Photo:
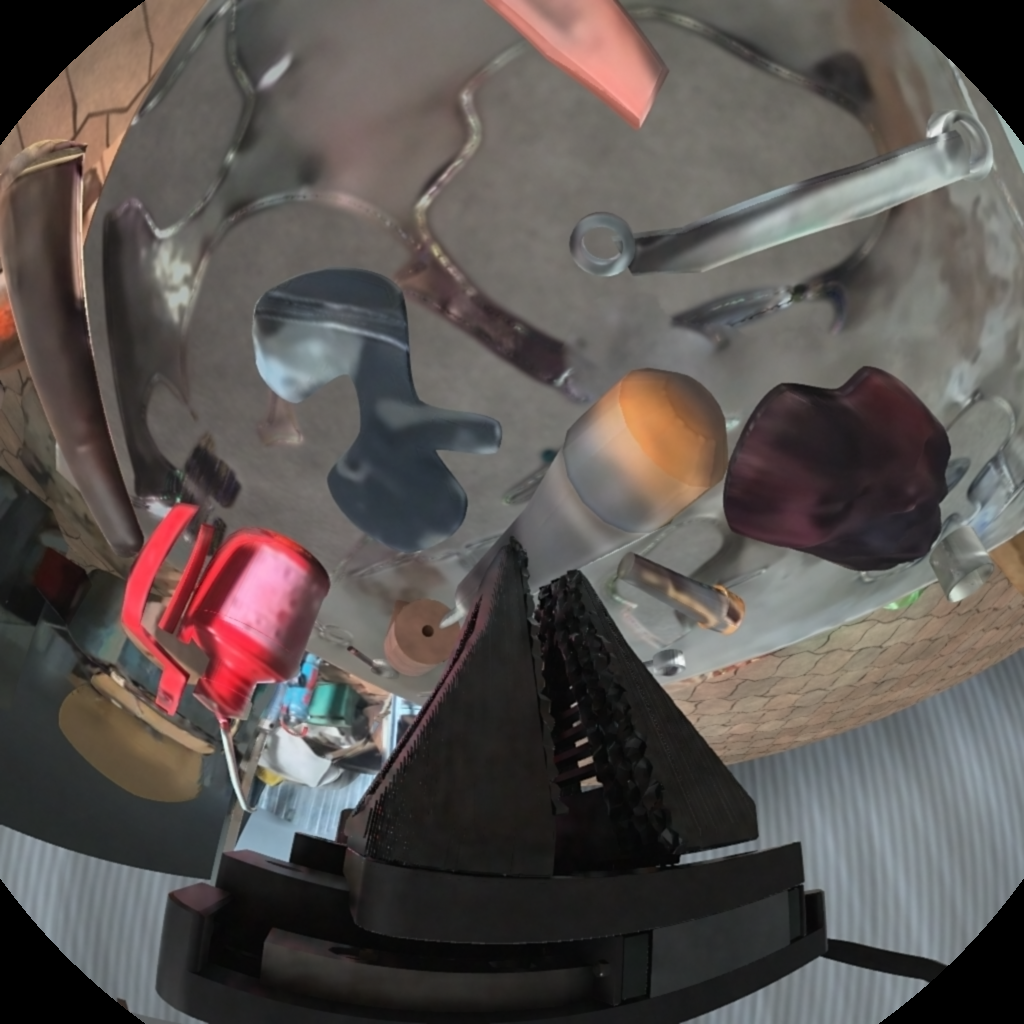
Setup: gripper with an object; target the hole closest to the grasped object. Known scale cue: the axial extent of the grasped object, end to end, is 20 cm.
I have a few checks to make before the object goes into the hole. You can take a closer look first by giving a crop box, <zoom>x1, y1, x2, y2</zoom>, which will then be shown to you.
<zoom>400, 580, 500, 680</zoom>
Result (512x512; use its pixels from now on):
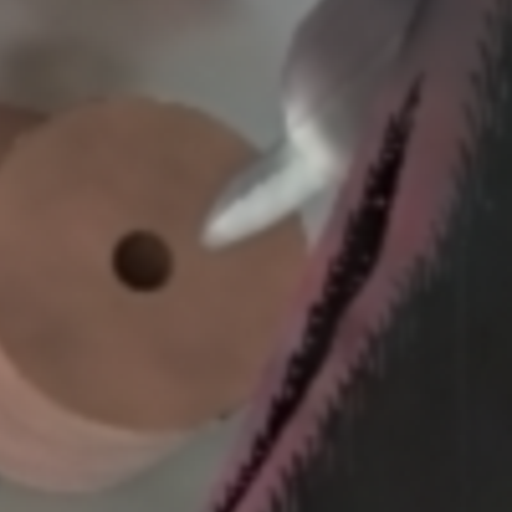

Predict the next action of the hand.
Tilt the object's tail end 4 degrees up in the image, pivoting on its leading end. Move the object 4 mm left and 1 mm up in the image. Then guide it straight in.
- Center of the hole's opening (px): (143, 261)
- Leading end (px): (211, 236)
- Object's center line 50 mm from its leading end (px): (326, 146)
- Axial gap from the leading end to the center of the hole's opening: 19 mm
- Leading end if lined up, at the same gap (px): (177, 224)
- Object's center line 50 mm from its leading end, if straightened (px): (336, 109)
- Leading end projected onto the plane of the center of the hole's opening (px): (174, 272)
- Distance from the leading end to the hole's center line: 4 mm
